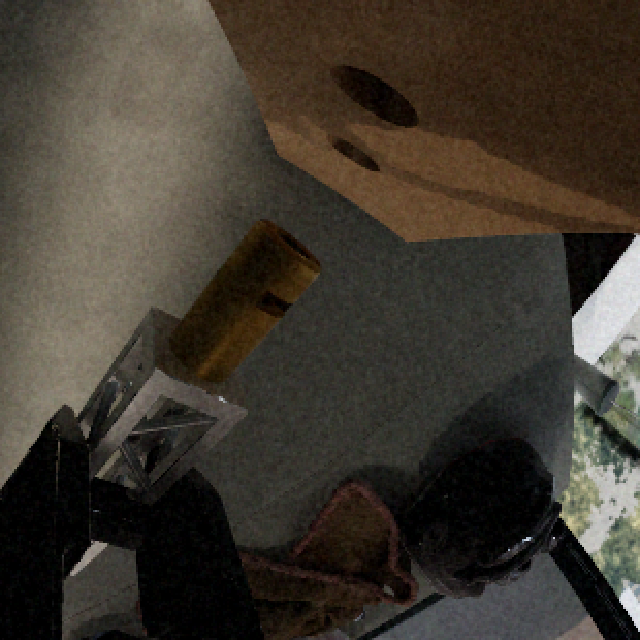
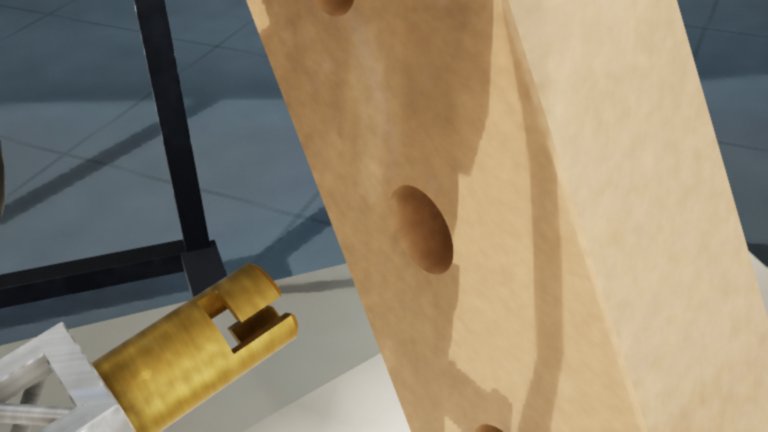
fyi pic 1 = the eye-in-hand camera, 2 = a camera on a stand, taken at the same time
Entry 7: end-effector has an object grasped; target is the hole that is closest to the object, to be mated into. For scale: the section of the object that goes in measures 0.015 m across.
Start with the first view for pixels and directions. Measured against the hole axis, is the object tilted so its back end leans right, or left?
left
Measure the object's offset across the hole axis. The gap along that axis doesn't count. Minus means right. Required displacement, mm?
1.6 mm
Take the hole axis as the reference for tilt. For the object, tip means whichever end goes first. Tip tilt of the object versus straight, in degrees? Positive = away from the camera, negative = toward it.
-8°
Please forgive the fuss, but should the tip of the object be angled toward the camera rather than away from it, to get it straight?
No
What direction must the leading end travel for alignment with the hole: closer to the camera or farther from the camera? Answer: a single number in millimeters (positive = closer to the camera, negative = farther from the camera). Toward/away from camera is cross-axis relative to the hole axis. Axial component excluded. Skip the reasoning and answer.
-1.8
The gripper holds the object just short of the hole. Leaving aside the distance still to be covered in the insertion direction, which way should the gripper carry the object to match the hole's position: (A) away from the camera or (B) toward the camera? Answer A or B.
A
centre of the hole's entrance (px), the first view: [374, 96]
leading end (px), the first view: [292, 242]
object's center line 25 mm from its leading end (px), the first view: [213, 338]
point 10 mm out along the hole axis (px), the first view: [349, 137]
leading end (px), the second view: [274, 298]
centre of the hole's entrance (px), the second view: [420, 230]
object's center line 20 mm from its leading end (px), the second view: [172, 366]
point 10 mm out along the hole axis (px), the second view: [379, 251]
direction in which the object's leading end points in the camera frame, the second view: [0.78, -0.51, 0.37]
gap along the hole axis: 32.9 mm
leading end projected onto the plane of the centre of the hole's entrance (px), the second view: [422, 221]
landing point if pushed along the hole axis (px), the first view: [383, 99]
